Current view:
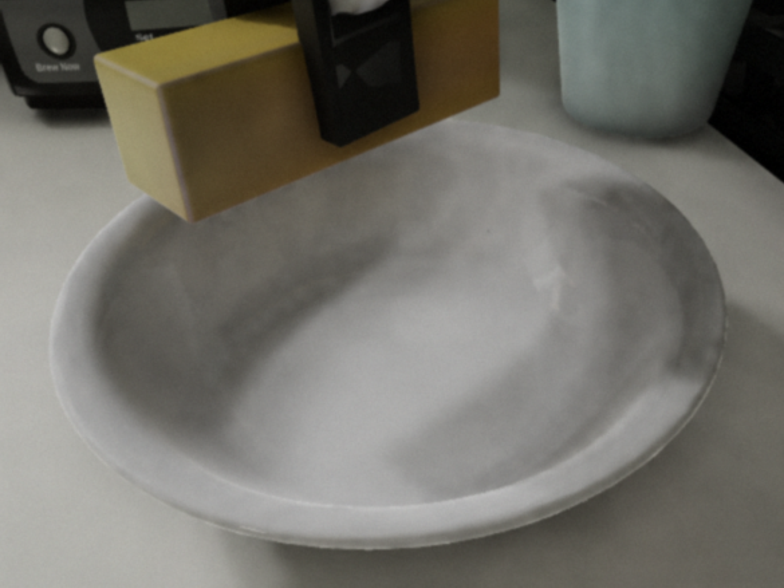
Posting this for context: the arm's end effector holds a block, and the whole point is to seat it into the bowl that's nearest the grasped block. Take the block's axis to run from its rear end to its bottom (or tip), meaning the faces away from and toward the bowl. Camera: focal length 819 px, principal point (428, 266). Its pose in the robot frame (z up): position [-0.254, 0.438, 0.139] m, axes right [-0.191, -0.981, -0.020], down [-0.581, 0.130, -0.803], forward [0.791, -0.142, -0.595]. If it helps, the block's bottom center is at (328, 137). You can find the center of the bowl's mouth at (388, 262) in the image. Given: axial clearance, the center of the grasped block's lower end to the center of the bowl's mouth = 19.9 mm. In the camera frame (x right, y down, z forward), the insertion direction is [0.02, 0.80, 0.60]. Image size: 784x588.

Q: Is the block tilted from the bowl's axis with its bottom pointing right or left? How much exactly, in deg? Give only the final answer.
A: 2 degrees right
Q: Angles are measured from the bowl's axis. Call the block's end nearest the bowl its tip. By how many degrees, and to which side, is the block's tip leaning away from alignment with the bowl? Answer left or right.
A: 2 degrees, right
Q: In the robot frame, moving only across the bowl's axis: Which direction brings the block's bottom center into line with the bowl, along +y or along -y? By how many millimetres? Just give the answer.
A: 9 mm -y
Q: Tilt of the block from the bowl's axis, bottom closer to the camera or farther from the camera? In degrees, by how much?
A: 4 degrees closer
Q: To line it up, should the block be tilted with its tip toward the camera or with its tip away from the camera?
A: Tilt it 4° with its tip away from the camera.
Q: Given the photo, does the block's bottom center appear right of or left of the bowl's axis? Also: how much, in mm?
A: 10 mm left
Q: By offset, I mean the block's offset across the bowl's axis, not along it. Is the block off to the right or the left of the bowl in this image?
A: The left
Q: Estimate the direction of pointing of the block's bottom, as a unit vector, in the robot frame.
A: [-0.08, -0.03, -1.00]
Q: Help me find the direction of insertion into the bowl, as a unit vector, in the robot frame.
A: [0.00, 0.00, -1.00]
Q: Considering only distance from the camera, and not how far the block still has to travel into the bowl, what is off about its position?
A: It is too far from the camera
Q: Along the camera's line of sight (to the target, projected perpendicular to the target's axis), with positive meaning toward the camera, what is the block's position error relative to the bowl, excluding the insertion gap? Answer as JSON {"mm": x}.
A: {"mm": -21}
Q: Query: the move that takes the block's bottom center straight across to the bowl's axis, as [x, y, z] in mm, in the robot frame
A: [-21.5, -8.8, 0.0]
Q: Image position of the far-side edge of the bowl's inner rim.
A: (371, 126)
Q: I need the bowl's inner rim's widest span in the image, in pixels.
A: 632
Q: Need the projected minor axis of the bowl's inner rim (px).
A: 387
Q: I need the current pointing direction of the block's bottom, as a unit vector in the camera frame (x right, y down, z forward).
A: [0.06, 0.84, 0.54]
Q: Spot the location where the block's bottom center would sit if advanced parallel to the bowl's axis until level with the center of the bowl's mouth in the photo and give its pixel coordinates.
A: (336, 214)
